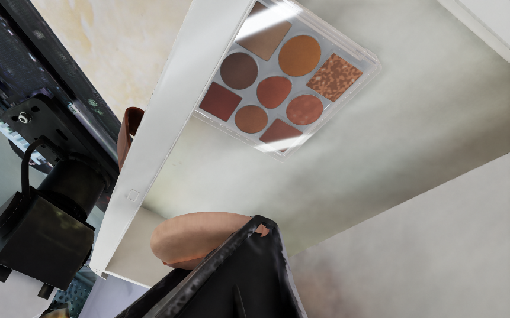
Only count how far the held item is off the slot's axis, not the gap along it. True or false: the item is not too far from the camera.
True
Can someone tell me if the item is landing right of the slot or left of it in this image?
It's landing left of it.
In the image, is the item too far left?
Yes
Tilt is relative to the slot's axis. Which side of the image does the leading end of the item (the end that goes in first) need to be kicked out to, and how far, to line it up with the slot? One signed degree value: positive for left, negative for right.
-10°
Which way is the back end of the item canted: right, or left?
It's canted right.
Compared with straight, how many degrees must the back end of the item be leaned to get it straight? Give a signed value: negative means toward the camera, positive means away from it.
-8°
